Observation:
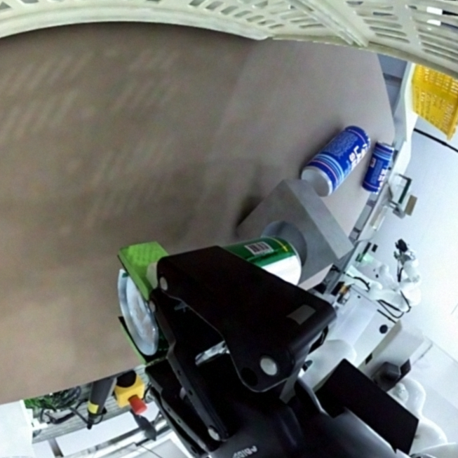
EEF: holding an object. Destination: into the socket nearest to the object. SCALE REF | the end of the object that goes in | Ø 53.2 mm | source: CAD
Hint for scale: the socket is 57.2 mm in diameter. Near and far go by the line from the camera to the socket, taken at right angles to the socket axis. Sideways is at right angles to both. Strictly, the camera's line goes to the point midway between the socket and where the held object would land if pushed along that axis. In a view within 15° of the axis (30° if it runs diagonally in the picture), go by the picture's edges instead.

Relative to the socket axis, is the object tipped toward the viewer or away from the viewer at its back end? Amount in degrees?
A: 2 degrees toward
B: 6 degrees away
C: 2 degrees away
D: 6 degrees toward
C
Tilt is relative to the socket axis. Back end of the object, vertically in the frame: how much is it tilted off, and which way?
4°, up
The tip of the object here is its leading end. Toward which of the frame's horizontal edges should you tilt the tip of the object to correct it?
Toward the top edge
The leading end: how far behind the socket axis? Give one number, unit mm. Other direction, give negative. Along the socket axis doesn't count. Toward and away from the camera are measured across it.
-11.9
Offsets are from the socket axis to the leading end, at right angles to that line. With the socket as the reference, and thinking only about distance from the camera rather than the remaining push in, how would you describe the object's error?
Closer to the camera than the target
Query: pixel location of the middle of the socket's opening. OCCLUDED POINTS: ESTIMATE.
(282, 248)
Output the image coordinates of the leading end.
(278, 264)
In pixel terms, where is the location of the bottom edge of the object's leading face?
(288, 289)
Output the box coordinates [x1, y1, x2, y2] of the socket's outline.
[260, 220, 307, 275]
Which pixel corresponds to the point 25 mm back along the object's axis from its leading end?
(260, 270)
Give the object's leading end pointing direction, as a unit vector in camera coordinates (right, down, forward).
[0.75, -0.16, 0.64]
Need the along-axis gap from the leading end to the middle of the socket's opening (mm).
31.8 mm
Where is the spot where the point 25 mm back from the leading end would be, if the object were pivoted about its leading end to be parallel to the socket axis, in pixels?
(261, 272)
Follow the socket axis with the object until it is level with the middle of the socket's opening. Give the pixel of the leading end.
(296, 255)
